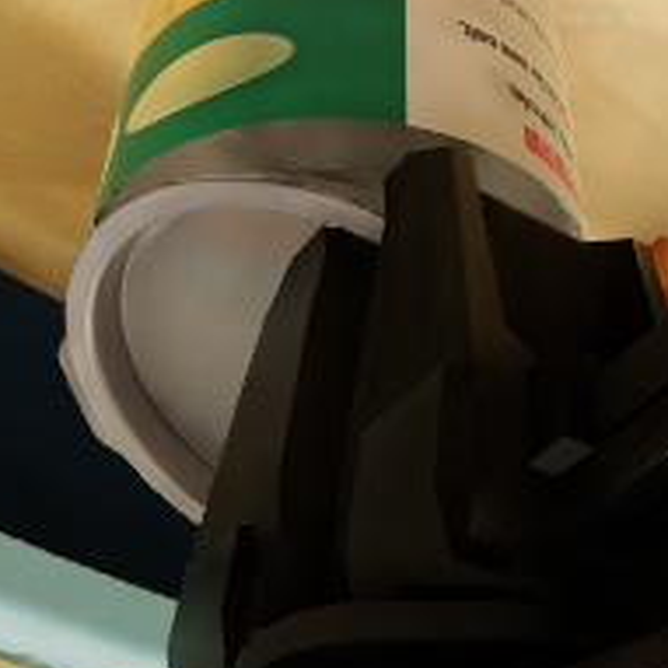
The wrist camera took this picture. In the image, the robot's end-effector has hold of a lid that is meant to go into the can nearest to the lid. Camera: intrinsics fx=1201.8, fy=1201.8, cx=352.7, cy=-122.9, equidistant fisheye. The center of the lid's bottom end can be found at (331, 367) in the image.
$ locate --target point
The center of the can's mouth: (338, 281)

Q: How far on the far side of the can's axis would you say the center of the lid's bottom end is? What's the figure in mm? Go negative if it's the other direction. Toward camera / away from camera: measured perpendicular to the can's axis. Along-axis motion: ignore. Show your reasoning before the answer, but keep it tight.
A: Leading end at (331, 367), can at (338, 281)
Gap along the axis ≈ 12.9 mm
Pushed straight in, it lands at (334, 286)
Its miss has a component of 4.5 px to the far side
Scale that way ≈ 4.52 px/mm
Offset = 4.5 / 4.52 = 1.0 mm
Answer: 1.0
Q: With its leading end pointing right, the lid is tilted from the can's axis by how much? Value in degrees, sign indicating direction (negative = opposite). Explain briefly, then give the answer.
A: Leading end at (331, 367)
10 mm back along its center line: (300, 419)
If it were straight, that would be at (328, 436)
The difference has a component of 28.3 px left
At about 8.53 px/mm, that's 28.3 / 8.53 = 3.3 mm
Its rear end leans asin(3.3 / 10) = 19° that way, so its leading end points right
Answer: 19
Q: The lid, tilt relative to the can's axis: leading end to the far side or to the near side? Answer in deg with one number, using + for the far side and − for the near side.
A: 15
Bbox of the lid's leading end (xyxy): [126, 171, 557, 526]
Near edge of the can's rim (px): (346, 112)
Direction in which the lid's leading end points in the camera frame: [0.35, -0.30, 0.89]
